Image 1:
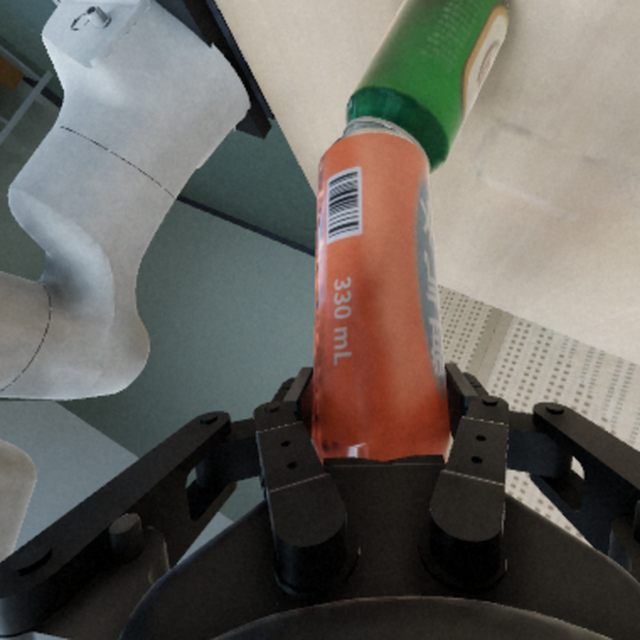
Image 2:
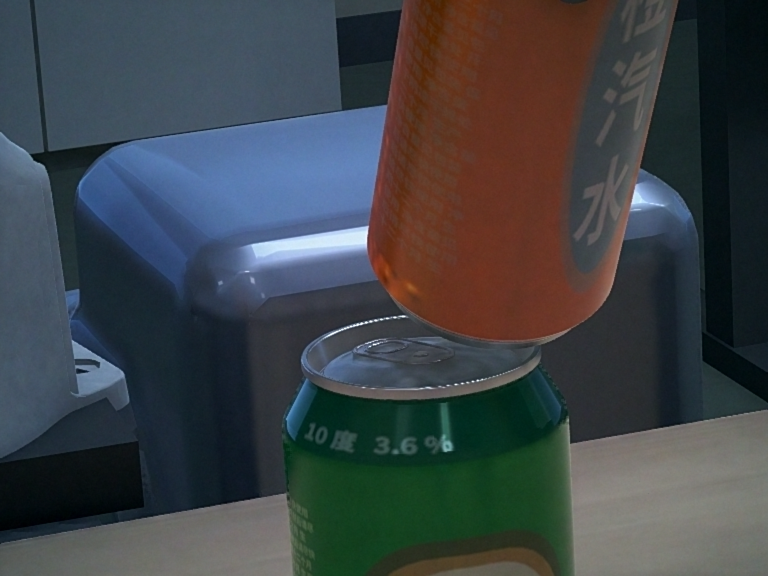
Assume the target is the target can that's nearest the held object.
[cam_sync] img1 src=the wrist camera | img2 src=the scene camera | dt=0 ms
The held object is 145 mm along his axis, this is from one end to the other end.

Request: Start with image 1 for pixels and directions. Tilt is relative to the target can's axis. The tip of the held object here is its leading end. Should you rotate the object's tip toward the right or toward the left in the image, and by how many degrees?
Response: Toward the right, 24°

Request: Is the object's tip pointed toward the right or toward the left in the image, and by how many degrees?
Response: Toward the left, 24°

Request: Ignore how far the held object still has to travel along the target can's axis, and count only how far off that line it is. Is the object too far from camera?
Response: No

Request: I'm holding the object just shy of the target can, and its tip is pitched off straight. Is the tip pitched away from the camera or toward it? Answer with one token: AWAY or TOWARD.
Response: AWAY

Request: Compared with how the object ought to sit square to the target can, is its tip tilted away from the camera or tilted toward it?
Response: Away from the camera
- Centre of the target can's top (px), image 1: (384, 159)
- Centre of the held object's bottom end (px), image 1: (372, 162)
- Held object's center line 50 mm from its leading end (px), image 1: (375, 249)
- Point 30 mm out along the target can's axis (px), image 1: (362, 202)
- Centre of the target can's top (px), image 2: (420, 349)
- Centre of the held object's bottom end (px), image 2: (486, 278)
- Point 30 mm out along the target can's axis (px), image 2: (413, 222)
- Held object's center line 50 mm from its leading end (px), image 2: (519, 107)
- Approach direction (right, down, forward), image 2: [0.06, 0.95, 0.29]
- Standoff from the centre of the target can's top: 1.48 cm
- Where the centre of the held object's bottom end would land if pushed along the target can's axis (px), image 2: (489, 340)
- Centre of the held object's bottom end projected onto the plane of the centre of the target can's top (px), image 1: (384, 139)

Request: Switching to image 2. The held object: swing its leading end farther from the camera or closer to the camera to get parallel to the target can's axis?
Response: Closer
